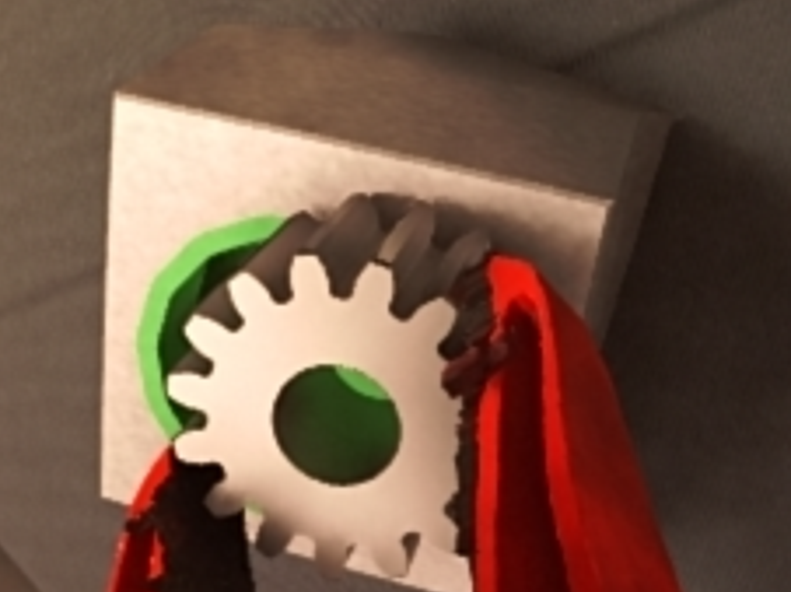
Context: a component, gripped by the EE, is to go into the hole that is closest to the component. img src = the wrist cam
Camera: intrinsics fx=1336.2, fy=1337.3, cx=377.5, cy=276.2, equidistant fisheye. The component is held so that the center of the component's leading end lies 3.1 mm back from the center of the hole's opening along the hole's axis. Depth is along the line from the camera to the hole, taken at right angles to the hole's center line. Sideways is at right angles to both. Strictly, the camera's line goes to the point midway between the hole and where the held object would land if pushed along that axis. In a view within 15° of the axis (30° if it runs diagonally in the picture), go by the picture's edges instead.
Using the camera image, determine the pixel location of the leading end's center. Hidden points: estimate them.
(383, 346)
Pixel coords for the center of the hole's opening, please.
(300, 383)
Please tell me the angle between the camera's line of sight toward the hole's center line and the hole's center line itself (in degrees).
35°
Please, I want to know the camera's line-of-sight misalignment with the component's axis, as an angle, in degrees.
25°
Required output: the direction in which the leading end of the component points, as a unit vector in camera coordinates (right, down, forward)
[0.22, -0.32, 0.92]
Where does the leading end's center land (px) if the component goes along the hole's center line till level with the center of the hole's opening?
(389, 335)
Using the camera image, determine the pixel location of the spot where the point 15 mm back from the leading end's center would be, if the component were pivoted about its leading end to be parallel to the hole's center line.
(351, 401)
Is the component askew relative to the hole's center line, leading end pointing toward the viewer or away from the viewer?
Away
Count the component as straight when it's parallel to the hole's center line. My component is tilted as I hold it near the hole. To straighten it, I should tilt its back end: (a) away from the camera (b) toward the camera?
a
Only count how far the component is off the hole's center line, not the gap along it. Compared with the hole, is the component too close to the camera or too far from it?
Too close
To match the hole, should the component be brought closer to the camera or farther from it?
Farther
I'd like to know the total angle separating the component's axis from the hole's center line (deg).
7°
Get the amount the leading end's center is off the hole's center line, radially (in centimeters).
1.59 cm
